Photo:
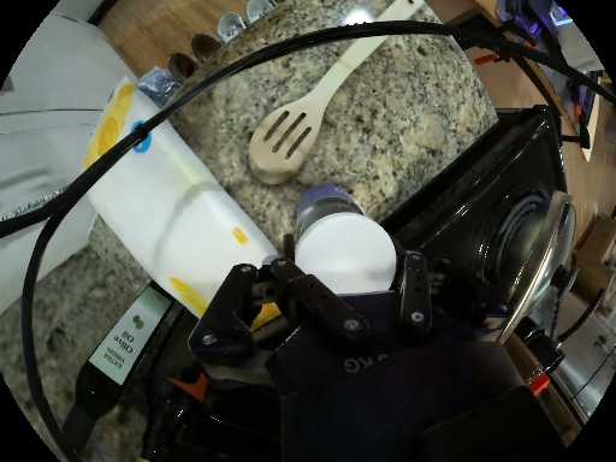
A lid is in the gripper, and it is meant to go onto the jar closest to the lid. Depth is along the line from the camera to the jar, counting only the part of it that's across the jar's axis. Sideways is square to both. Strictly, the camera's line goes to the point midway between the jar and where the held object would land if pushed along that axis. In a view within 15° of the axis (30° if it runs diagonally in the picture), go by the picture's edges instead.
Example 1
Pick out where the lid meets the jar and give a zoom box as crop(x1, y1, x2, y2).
crop(260, 180, 450, 370)
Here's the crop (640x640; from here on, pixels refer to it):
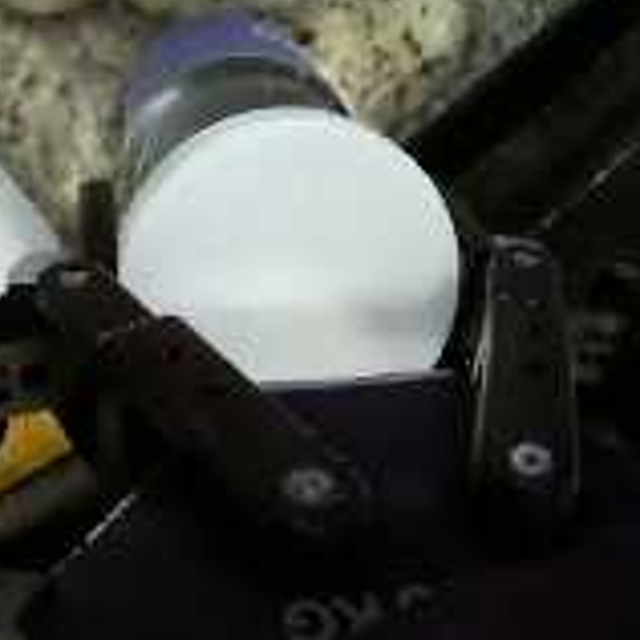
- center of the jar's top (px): [254, 201]
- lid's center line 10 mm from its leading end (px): [295, 298]
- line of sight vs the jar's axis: 25.9°
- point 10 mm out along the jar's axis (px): [260, 219]
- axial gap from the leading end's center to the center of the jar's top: 45.1 mm
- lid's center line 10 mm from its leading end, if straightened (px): [293, 308]
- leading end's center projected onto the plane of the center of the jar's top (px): [248, 188]
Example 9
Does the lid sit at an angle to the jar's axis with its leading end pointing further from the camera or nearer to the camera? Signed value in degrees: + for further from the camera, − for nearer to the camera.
10.2
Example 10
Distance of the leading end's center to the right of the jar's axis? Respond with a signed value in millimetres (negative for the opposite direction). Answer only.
-0.1
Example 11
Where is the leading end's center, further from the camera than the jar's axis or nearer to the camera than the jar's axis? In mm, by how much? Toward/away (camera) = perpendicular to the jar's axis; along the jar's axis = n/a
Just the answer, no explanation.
4.0 mm nearer
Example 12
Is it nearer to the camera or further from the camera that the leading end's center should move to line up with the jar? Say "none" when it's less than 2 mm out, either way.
further
